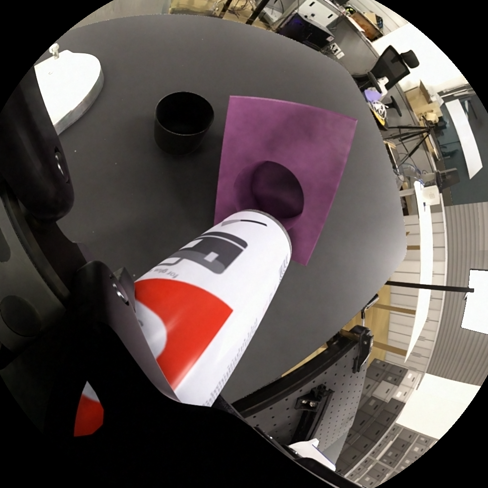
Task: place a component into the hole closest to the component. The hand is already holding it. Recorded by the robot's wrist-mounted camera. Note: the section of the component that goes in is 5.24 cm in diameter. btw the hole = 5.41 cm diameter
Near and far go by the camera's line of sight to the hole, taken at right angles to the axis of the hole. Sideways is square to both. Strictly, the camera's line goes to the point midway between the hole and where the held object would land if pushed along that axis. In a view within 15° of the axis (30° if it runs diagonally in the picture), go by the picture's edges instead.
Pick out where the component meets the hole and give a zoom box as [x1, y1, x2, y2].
[110, 150, 380, 420]
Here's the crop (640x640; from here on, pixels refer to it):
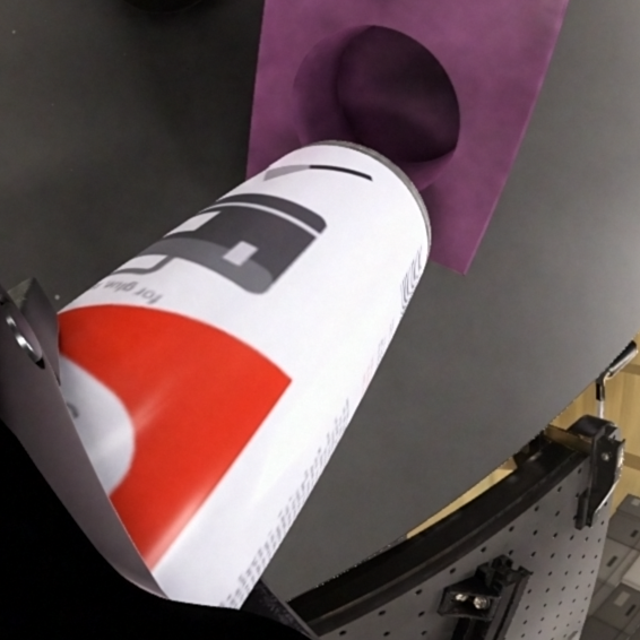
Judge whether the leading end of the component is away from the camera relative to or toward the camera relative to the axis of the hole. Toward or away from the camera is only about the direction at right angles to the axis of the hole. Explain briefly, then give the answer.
Leading end at [343, 226], hole at [369, 115]
Gap along the axis ≈ 18.1 mm
Pushed straight in, it lands at [366, 201]
Its miss has a component of 59.2 px away from the camera
Scale that way ≈ 2.79 px/mm
Offset = 59.2 / 2.79 = 21.2 mm
So: away
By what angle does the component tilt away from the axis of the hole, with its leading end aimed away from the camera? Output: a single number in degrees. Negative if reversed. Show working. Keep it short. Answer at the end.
If it were straight, the component would be seen about 39° from end-on
It's seen about 35° from end-on
Its tail end leans 39 - 35 = 4° toward the camera, so its leading end points away from the camera
So: 4
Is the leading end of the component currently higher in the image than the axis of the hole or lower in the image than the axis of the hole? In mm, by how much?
lower, 19.0 mm
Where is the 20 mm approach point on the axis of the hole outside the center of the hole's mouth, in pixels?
[341, 135]
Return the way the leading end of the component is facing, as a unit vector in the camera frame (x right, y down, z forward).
[0.42, -0.43, 0.80]
